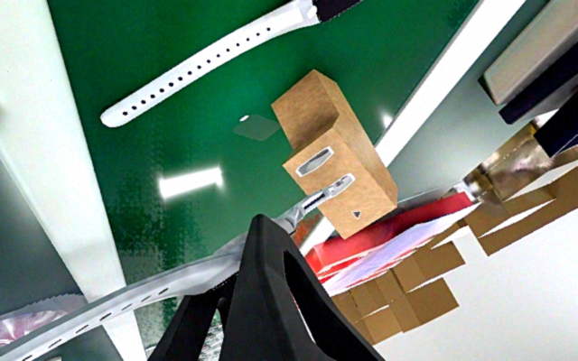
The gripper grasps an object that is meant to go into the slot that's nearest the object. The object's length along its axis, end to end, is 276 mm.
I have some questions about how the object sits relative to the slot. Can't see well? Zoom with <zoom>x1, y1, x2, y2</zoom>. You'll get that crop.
<zoom>250, 140, 400, 290</zoom>
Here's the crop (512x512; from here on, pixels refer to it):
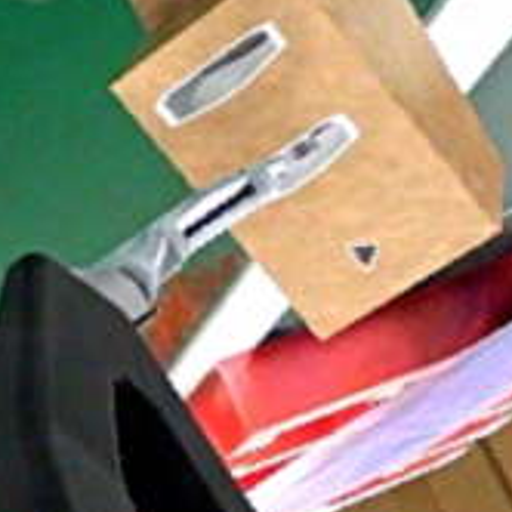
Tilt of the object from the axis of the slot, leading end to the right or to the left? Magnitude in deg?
right, 9°
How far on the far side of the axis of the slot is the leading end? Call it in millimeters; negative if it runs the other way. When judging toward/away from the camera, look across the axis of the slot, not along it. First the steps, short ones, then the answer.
Leading end at (272, 175), slot at (293, 166)
Gap along the axis ≈ 9.9 mm
Pushed straight in, it lands at (281, 153)
Its miss has a component of 7.2 px nearer to the camera
Scale that way ≈ 5.07 px/mm
Offset = 7.2 / 5.07 = 1.4 mm
Answer: -1.4
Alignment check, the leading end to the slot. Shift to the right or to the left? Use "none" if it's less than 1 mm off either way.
right
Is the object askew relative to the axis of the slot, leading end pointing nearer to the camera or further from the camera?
further
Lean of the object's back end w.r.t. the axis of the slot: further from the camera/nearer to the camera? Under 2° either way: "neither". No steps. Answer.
nearer
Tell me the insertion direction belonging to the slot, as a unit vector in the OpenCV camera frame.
[0.24, -0.36, 0.90]
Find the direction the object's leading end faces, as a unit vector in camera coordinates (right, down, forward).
[0.32, -0.12, 0.94]
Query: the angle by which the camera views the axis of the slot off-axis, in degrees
24°
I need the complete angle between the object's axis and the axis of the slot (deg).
15°
